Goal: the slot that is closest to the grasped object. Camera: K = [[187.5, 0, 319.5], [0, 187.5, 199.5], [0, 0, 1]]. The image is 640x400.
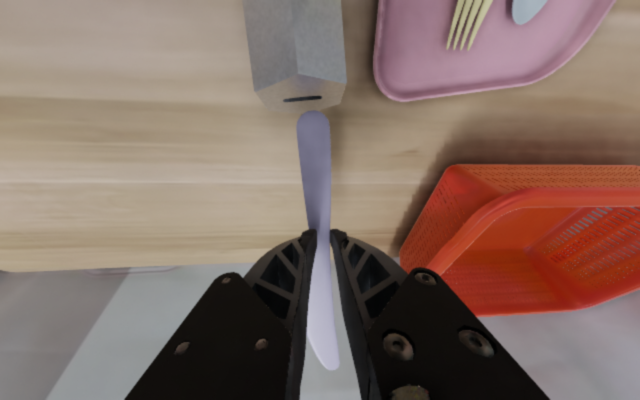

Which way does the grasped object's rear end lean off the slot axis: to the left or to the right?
Left
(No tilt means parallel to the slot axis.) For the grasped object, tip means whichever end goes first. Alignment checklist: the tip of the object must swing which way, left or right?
left
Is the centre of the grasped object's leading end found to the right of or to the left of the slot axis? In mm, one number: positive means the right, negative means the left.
5
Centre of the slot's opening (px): [302, 98]
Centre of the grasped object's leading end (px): [312, 110]
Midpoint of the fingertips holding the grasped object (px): [320, 241]
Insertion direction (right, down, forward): [-0.10, -0.99, -0.12]
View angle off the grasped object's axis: 72.3°
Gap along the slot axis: 6 mm
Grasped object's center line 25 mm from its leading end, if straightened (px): [317, 154]
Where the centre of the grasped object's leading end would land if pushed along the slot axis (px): [311, 99]
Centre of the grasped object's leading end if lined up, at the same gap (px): [303, 110]
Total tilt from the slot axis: 3.5°
